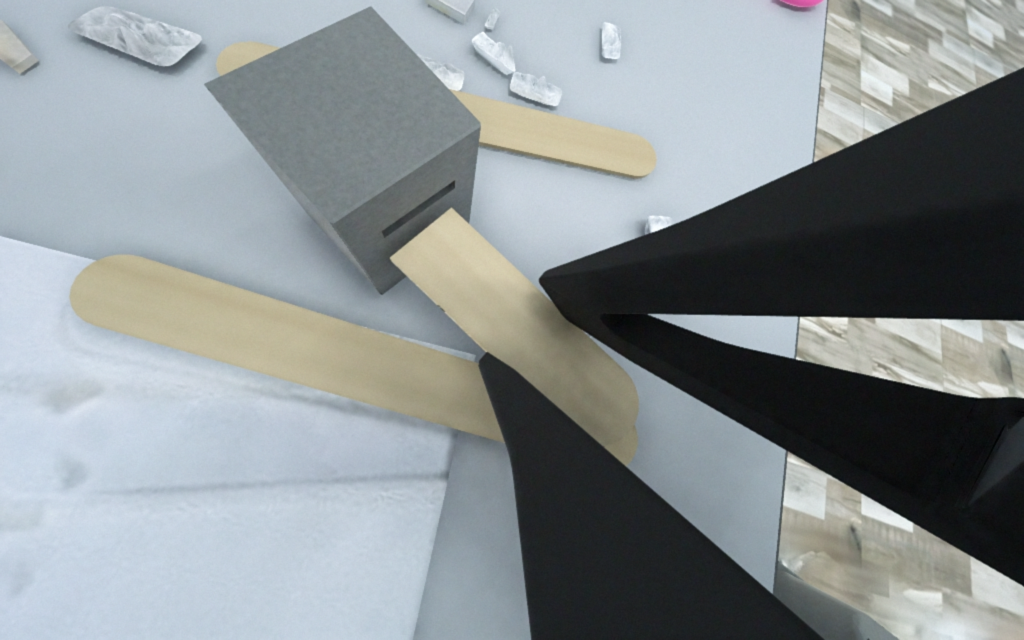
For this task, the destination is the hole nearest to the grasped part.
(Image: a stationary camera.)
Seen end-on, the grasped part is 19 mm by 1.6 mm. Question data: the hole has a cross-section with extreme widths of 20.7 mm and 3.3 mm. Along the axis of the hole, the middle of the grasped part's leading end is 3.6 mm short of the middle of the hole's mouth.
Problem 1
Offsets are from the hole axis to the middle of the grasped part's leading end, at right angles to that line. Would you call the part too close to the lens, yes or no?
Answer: No
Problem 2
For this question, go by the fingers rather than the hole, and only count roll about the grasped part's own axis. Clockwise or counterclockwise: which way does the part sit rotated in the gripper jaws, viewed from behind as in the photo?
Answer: Clockwise
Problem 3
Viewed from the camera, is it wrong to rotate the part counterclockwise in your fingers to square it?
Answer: No
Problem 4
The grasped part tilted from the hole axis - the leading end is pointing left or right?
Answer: Left
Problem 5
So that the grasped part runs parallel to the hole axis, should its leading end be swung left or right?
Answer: Right
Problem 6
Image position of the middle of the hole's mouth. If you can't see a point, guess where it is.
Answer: (420, 208)
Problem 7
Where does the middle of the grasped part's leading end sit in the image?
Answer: (422, 233)
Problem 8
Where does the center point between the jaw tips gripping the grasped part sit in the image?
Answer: (527, 333)
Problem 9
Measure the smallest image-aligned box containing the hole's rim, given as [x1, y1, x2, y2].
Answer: [381, 179, 455, 238]
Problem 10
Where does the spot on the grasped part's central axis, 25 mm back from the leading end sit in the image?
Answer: (499, 307)
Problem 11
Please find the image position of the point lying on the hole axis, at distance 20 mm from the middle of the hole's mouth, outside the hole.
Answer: (479, 272)
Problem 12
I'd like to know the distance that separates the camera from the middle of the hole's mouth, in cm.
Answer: 8.2 cm
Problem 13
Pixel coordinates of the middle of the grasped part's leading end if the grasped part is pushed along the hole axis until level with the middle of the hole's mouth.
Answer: (411, 222)
